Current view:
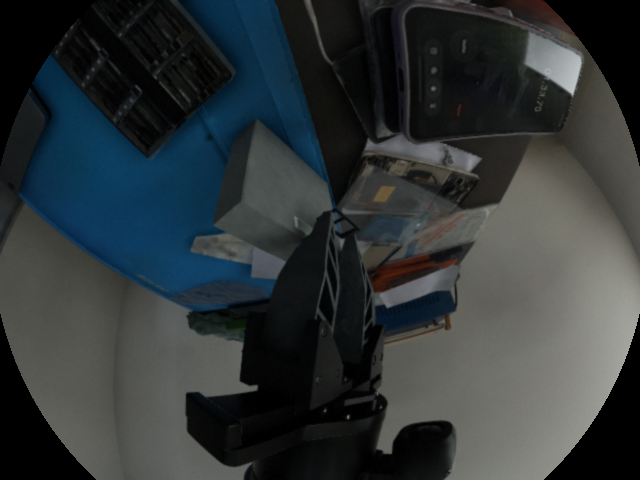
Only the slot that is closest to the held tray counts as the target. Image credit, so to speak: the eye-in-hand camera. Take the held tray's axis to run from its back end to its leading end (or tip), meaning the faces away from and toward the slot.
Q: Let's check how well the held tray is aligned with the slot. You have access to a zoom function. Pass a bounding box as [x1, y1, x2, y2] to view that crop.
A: [270, 190, 370, 290]
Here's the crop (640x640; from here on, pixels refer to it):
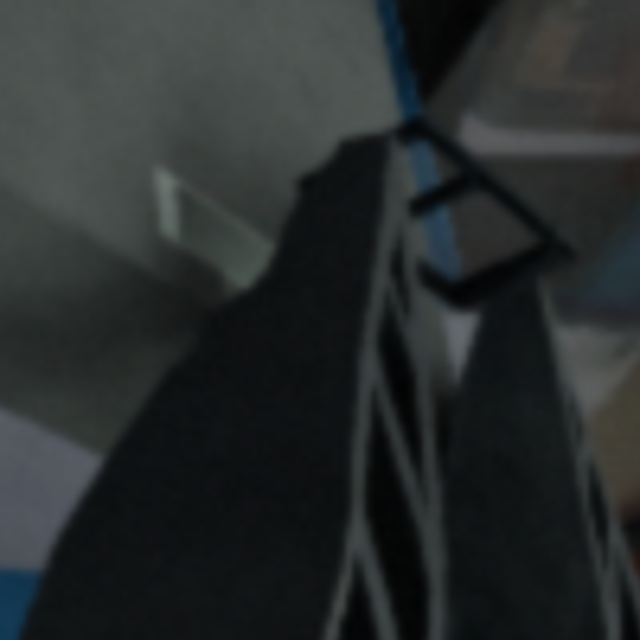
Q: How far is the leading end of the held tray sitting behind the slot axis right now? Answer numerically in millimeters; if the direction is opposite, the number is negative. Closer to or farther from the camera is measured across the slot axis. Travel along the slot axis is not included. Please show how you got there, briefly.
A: Leading end at (380, 253), slot at (303, 295)
Gap along the axis ≈ 5.6 mm
Pushed straight in, it lands at (332, 278)
Its miss has a component of 33.8 px away from the viewer
Scale that way ≈ 4.53 px/mm
Offset = 33.8 / 4.53 = 7.5 mm
Final answer: 7.5
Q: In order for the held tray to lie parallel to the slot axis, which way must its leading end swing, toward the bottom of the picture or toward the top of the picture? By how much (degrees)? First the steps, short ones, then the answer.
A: Leading end at (380, 253)
10 mm back along its center line: (470, 210)
If it were straight, that would be at (469, 207)
The difference has a component of 2.9 px toward the bottom of the picture
At about 10.86 px/mm, that's 2.9 / 10.86 = 0.3 mm
Its back end leans asin(0.3 / 10) = 2° that way, so its leading end points toward the top of the picture
Final answer: 2° down
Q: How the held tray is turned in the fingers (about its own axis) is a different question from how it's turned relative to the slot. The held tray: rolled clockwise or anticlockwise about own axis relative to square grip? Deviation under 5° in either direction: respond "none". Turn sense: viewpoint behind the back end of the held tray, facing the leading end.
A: none
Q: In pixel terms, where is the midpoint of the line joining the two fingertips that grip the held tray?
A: (451, 214)
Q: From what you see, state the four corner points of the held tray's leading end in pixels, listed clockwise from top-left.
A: (286, 184), (456, 301), (459, 312), (288, 197)
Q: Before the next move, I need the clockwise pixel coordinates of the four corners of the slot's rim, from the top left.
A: (174, 181), (402, 338), (412, 392), (179, 241)
